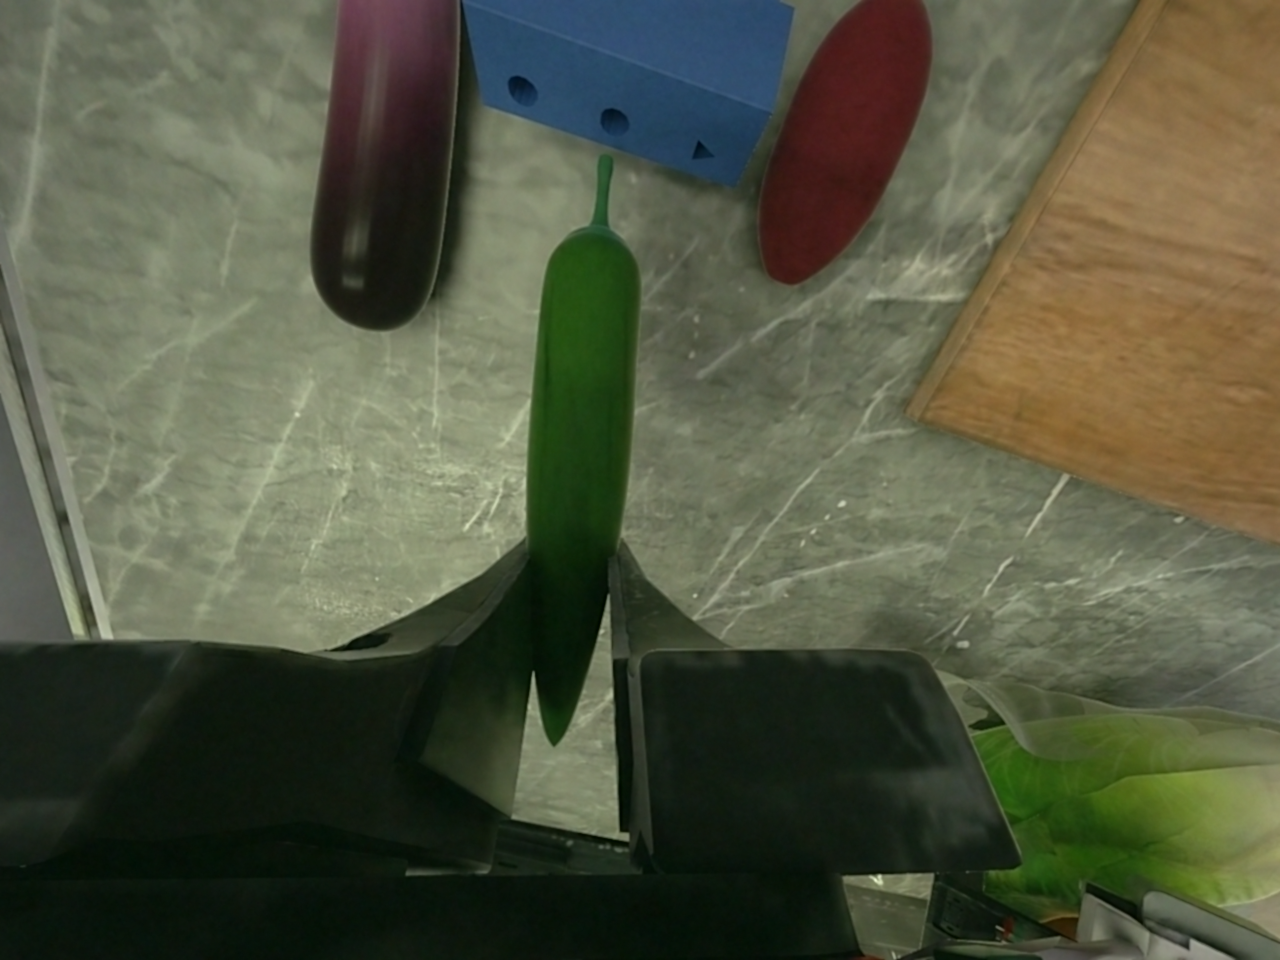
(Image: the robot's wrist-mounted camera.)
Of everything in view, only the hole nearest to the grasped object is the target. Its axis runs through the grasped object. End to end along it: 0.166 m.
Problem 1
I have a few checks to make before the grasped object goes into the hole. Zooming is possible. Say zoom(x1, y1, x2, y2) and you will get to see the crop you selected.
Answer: zoom(520, 50, 710, 240)
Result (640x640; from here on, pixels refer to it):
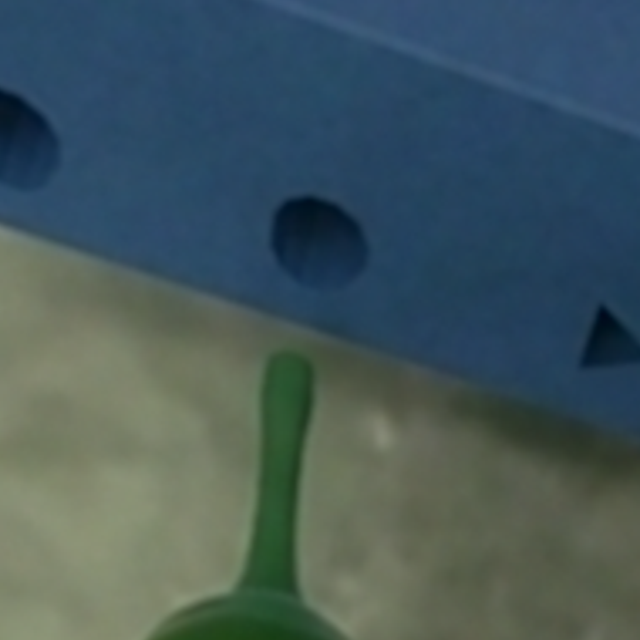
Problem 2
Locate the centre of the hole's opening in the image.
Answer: (318, 245)
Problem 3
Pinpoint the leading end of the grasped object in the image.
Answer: (289, 368)
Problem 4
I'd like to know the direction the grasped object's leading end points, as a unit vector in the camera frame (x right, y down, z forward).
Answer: [0.07, -0.99, 0.10]
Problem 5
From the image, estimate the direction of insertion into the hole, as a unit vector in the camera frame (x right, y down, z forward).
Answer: [0.21, -0.97, 0.13]
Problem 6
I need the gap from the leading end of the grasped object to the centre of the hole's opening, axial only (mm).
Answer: 8.6 mm
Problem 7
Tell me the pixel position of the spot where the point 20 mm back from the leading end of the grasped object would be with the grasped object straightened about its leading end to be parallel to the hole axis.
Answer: (236, 576)
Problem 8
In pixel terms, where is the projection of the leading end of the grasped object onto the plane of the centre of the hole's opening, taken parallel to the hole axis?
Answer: (311, 281)
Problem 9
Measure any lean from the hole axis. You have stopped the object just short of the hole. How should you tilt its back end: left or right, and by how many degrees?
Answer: Left, 9°
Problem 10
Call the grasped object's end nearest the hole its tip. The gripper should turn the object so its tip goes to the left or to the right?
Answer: So the tip goes to the right.
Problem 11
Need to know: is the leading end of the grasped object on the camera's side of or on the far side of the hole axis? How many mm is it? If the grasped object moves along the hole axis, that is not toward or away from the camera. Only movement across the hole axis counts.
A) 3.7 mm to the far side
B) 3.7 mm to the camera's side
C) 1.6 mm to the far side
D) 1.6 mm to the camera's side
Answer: A
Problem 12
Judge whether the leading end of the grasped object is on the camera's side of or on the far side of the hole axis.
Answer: far side
